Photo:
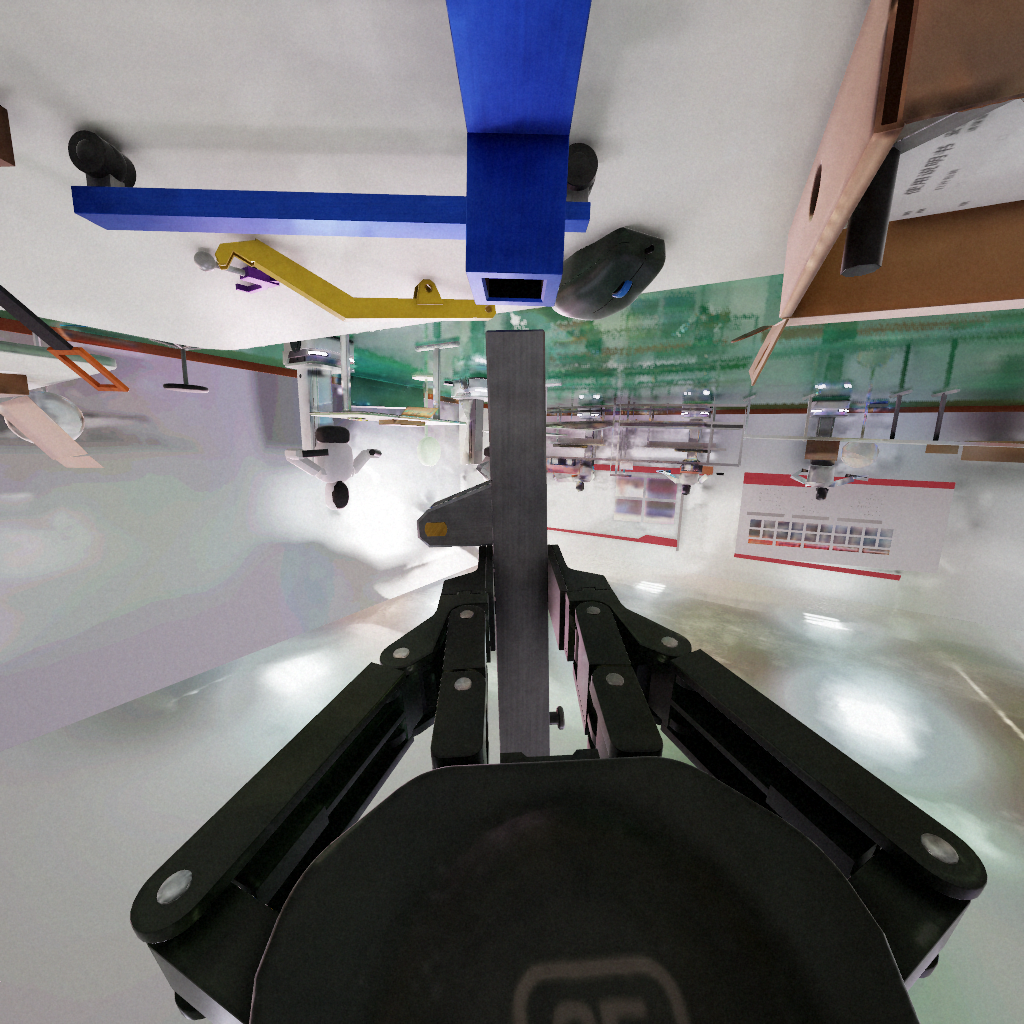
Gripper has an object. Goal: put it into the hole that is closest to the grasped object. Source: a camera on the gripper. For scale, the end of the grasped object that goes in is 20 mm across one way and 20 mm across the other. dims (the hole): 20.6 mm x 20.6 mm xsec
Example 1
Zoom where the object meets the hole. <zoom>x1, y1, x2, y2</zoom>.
<zoom>360, 250, 680, 570</zoom>
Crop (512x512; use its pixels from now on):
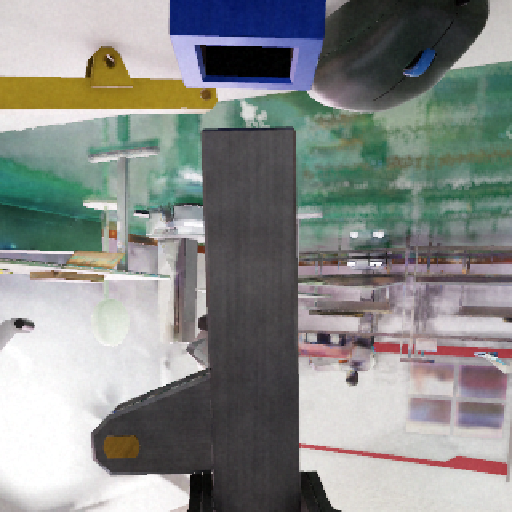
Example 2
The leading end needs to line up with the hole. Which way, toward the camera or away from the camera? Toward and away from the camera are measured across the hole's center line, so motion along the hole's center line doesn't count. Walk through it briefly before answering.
Leading end at [246, 138], hole at [247, 65]
Gap along the axis ≈ 17.6 mm
Pushed straight in, it lands at [249, 53]
Its miss has a component of 11.7 px toward the camera
Scale that way ≈ 1.7 px/mm
Offset = 11.7 / 1.7 = 6.9 mm
=> away
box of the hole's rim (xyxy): [196, 45, 296, 83]
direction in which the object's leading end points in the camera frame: [-0.03, -0.98, -0.17]
